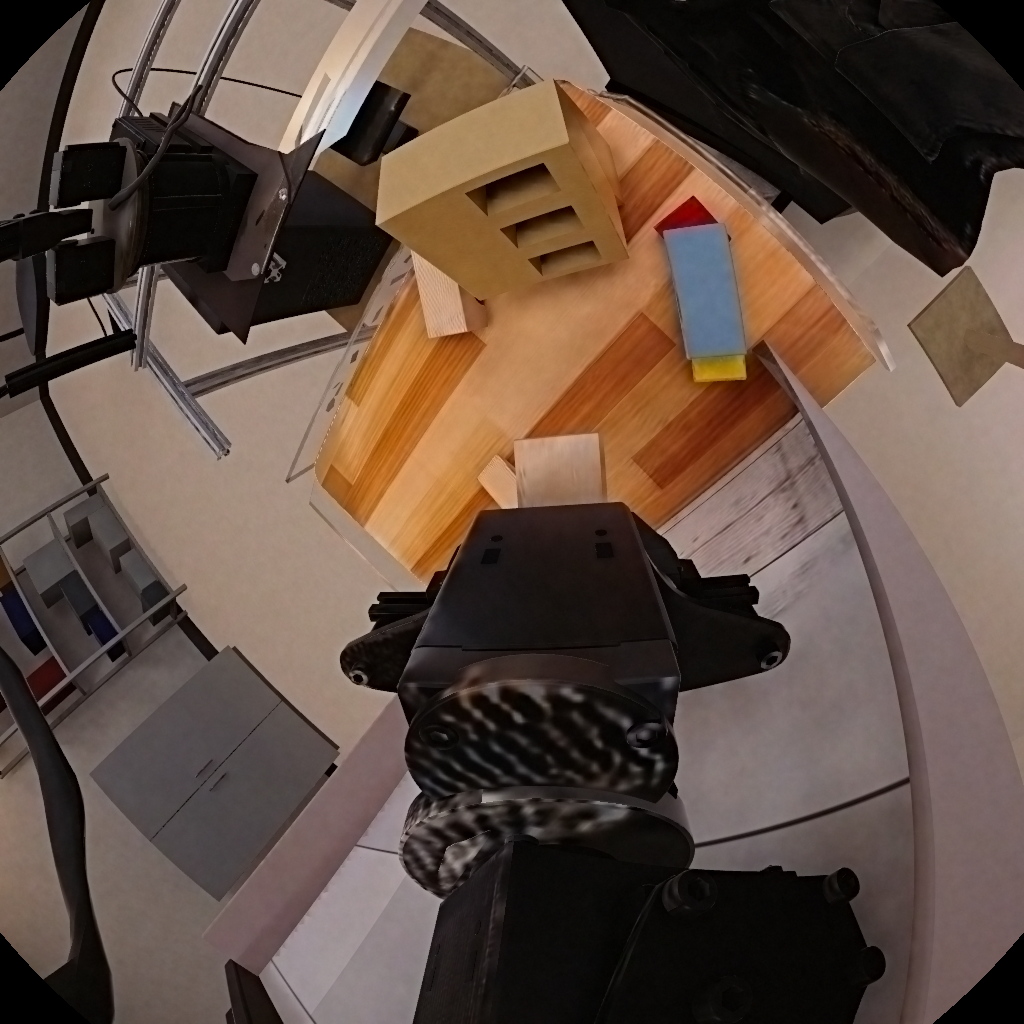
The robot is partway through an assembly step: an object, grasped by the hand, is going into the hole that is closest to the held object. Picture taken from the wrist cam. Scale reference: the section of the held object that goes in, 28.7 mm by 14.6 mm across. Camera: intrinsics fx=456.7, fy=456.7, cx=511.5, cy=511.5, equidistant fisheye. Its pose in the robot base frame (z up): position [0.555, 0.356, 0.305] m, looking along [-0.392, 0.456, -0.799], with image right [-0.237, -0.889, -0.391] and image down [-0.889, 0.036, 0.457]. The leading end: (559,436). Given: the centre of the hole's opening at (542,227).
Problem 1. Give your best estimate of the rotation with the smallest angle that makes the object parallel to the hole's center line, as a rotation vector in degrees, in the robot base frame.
[1, 7, 3]
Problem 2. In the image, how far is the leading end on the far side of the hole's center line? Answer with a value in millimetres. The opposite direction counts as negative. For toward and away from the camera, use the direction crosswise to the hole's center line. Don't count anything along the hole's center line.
-2.8
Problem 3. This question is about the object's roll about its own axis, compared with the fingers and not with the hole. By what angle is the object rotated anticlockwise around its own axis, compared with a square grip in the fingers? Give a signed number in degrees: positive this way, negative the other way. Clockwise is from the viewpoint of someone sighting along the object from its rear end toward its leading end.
10.8
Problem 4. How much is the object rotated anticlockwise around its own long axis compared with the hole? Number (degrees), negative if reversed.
-7.9
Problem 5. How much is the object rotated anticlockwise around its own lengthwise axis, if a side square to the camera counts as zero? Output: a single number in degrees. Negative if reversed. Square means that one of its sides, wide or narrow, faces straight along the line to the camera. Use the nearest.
11.8
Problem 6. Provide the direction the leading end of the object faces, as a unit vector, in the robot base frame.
[0.93, 0.00, -0.37]
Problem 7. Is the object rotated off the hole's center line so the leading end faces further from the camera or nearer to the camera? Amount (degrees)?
nearer, 7.3°
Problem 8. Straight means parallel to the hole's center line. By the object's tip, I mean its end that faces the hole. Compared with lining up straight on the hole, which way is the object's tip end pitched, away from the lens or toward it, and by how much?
Toward the lens, 7.3°
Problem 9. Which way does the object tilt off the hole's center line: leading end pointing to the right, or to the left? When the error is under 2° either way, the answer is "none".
none
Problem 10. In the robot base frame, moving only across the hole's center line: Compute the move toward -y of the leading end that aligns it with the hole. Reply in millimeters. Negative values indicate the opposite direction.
1.9
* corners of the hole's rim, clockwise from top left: (499,229), (571,205), (585,228), (517,248)
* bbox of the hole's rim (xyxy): [499, 205, 585, 248]
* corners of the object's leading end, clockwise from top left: (513,439), (598,431), (603,434), (525,441)
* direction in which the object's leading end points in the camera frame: [-0.07, -0.99, -0.07]
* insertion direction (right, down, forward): [-0.08, -1.00, 0.06]
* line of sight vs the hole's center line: 51.4°
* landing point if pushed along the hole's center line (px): (535,224)
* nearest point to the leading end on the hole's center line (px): (568,437)
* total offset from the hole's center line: 4.1 mm
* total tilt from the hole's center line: 7.4°
